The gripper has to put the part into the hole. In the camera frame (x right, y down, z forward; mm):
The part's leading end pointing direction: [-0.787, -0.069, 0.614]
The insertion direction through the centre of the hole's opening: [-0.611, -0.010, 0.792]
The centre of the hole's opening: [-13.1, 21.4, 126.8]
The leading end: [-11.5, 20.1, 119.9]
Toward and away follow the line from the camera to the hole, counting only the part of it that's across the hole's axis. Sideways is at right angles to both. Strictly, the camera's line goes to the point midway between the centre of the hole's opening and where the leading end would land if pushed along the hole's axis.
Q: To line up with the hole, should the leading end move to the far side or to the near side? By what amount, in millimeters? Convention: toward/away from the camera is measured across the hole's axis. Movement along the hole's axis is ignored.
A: 3 mm to the far side
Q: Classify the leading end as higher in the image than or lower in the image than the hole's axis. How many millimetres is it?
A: 0 mm
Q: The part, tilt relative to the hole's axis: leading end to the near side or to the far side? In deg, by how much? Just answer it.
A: 15° to the near side
